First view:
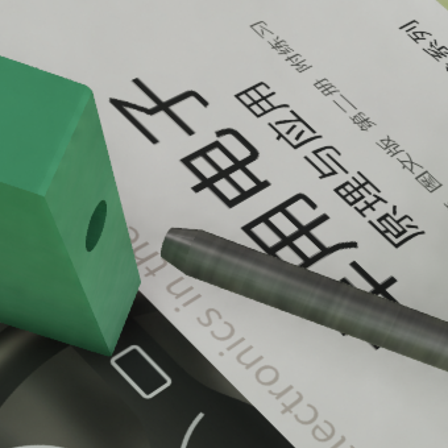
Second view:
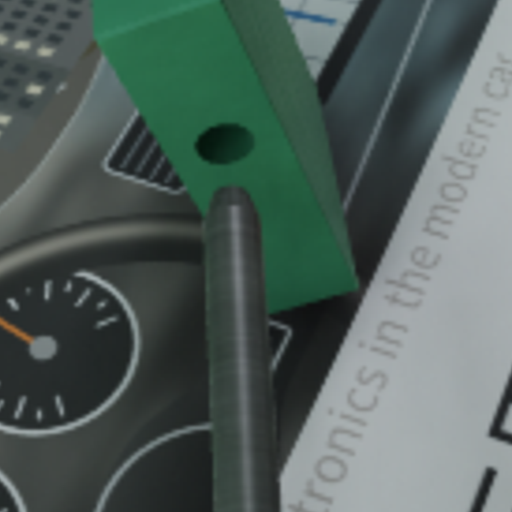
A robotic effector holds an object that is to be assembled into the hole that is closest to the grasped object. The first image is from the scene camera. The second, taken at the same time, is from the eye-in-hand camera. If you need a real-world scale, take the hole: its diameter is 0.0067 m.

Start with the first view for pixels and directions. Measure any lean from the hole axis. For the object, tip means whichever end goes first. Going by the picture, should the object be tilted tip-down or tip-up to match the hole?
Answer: tip-down
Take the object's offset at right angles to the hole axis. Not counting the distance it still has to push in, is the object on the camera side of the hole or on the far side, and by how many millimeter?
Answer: On the camera side, 1.5 mm.
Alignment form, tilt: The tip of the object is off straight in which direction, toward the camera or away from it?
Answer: The tip is off straight by 3.0° away from the camera.
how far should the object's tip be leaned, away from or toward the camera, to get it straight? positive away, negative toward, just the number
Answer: -3.0°
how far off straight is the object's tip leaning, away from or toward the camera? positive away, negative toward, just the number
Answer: +3.0°
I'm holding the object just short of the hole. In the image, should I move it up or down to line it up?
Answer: down
